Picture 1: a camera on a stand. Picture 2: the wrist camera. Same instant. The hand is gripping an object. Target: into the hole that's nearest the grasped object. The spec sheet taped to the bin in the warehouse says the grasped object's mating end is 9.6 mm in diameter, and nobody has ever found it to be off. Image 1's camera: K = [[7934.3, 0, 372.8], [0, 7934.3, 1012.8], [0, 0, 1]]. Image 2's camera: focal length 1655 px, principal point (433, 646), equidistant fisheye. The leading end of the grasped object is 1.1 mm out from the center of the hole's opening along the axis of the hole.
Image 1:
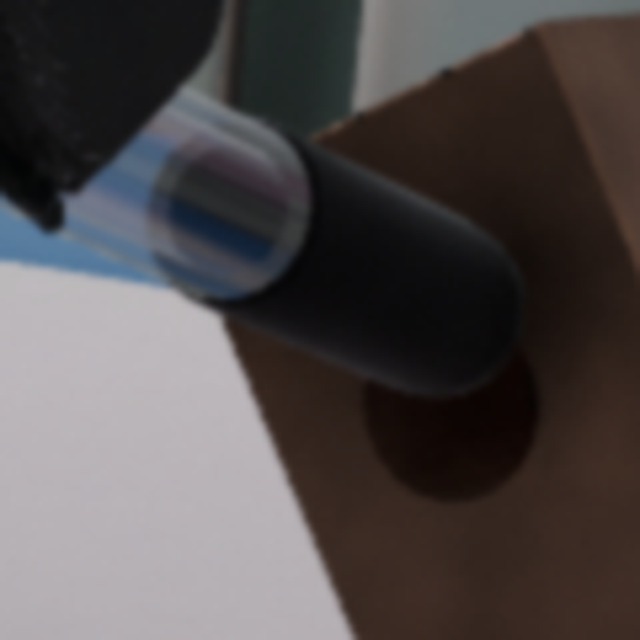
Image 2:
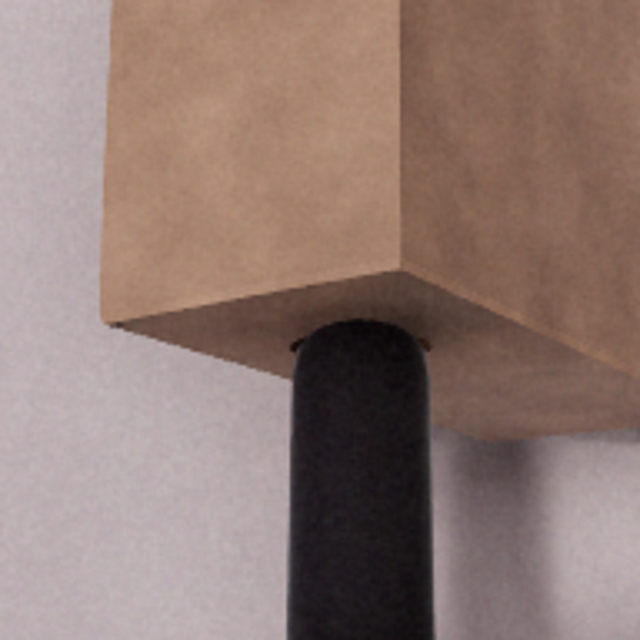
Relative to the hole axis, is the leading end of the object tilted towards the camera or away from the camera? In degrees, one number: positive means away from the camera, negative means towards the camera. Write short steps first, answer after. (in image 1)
Leading end at (453, 315)
30 mm back along its center line: (217, 204)
If it were straight, that would be at (195, 354)
The difference has a component of 37.3 px towards the camera
At about 17.98 px/mm, that's 37.3 / 17.98 = 2.1 mm
Its back end leans asin(2.1 / 30) = 4° that way, so its leading end points away from the camera
So: 4
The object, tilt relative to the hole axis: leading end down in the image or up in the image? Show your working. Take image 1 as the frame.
Leading end at (453, 315)
30 mm back along its center line: (217, 204)
If it were straight, that would be at (195, 354)
The difference has a component of 144.9 px up in the image
At about 20.3 px/mm, that's 144.9 / 20.3 = 7.1 mm
Its back end leans asin(7.1 / 30) = 14° that way, so its leading end points down in the image
So: down
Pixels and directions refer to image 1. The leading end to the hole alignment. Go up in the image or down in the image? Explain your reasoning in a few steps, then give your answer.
Leading end at (453, 315), hole at (450, 406)
Gap along the axis ≈ 1.1 mm
Pushed straight in, it lands at (461, 314)
Its miss has a component of 88.7 px up in the image
Scale that way ≈ 18.9 px/mm
Offset = 88.7 / 18.9 = 4.7 mm
So: down
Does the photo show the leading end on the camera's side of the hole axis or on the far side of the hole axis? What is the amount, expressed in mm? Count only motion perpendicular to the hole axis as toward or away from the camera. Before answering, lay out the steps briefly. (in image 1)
Image 1: leading end at (453, 315), hole at (450, 406)
Image 2: leading end at (361, 346), hole at (360, 347)
Let g be the gap along the axis, d the offset away from image 1's camera, and s the offset downward in image 1
s ≈ -4.7 mm
In image 1 it looks -0.9 mm out along the axis: 0.43 g + 0.9 d + 0.01 s = -0.9
In image 2 it looks -0.1 mm out along the axis: 0.97 g + 0.07 d + 0.22 s = -0.1
Solving: g = 1.1 mm, d = -1.5 mm
So: camera's side, 1.5 mm
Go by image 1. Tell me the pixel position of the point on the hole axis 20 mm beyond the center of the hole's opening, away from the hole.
(283, 435)
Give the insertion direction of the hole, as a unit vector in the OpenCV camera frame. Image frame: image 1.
[0.43, -0.14, 0.89]
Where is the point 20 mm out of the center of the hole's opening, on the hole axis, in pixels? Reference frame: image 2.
(362, 624)
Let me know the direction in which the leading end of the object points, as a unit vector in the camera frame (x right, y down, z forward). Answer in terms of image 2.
[-0.01, -0.95, 0.30]
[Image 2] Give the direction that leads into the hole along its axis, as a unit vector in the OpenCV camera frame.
[-0.01, -1.00, 0.05]
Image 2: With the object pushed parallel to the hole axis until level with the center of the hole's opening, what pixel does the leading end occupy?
(361, 331)
